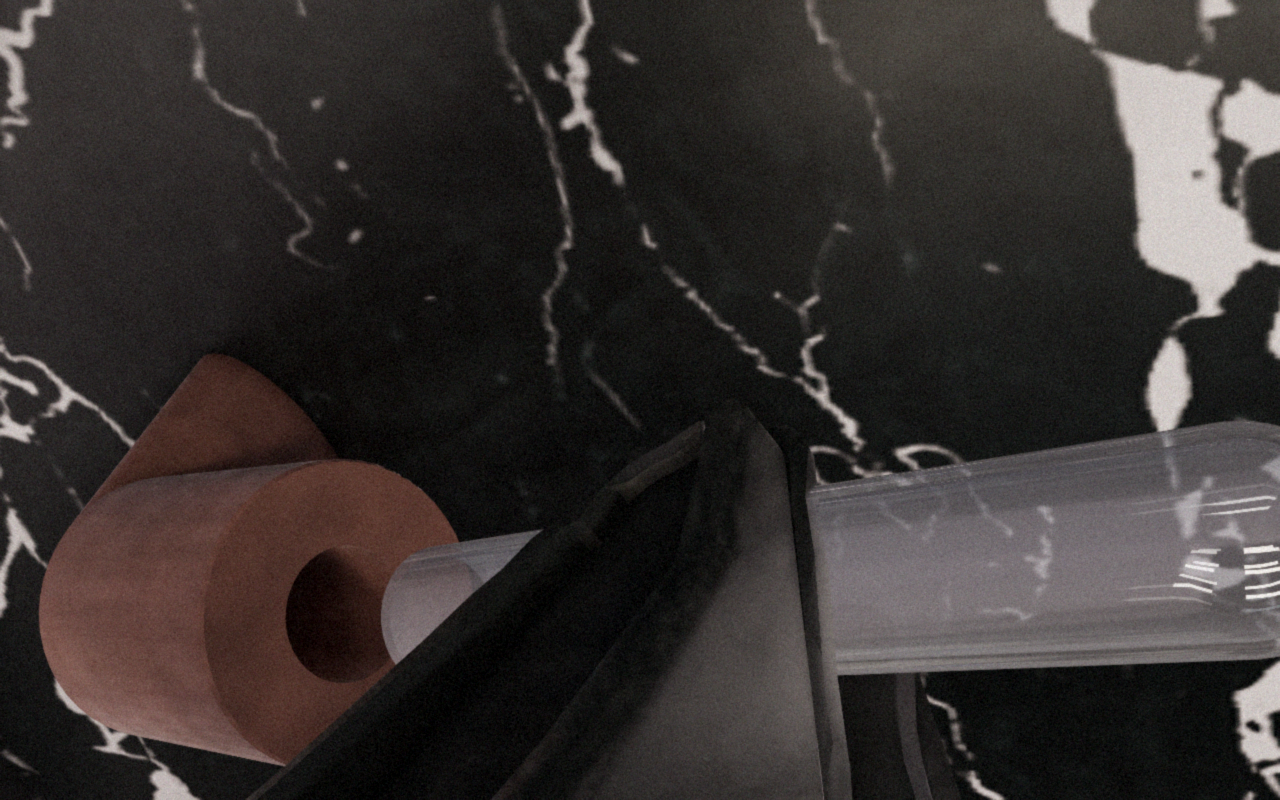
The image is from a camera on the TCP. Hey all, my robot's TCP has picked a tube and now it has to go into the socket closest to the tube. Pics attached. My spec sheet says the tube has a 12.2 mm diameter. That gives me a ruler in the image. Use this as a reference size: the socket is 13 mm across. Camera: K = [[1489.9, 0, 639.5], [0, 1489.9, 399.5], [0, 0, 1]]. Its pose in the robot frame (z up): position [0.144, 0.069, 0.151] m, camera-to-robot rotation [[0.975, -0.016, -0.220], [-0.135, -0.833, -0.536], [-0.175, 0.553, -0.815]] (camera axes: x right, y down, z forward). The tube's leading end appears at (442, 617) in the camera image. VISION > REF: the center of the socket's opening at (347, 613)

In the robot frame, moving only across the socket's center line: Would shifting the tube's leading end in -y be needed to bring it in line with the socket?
yes

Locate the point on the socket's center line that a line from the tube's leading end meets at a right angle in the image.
(461, 619)

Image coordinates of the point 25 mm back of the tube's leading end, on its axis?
(634, 598)

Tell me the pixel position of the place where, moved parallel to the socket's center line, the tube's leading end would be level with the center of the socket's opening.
(329, 612)

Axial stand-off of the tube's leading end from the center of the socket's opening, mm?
19.0 mm

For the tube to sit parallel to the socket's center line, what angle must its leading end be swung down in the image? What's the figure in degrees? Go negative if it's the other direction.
-5

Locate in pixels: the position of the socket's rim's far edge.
(405, 616)

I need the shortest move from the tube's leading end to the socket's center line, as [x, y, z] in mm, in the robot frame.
[1.1, -1.1, -1.1]

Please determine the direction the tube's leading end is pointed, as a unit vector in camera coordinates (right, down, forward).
[-0.66, 0.16, 0.74]

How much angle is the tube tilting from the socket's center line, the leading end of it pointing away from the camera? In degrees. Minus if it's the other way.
1

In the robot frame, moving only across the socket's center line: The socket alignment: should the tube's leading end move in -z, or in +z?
-z

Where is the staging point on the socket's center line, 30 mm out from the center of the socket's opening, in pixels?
(540, 622)

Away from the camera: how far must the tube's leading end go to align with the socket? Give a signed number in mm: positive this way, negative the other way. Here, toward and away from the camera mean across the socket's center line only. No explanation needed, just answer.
1.9

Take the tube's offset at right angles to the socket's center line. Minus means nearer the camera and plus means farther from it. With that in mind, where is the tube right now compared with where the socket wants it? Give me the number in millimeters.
-1.9 mm
